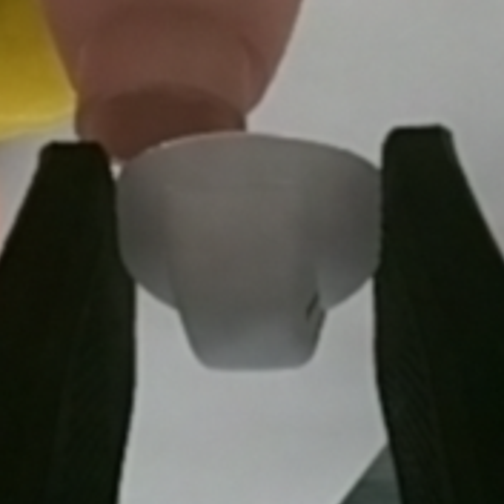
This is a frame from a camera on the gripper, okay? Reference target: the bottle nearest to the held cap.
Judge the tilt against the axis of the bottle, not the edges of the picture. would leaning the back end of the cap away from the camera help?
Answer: no
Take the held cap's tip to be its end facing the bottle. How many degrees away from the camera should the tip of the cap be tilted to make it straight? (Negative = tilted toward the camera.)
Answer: 8.2°
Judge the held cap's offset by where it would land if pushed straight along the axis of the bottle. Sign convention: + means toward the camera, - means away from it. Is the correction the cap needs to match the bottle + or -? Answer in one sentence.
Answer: The correction is -.
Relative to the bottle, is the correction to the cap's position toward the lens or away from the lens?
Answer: Away from the lens
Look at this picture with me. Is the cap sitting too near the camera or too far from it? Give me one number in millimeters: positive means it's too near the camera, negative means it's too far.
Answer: +3.1 mm
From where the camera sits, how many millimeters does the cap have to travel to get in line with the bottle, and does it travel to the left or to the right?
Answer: 9.8 mm, to the left
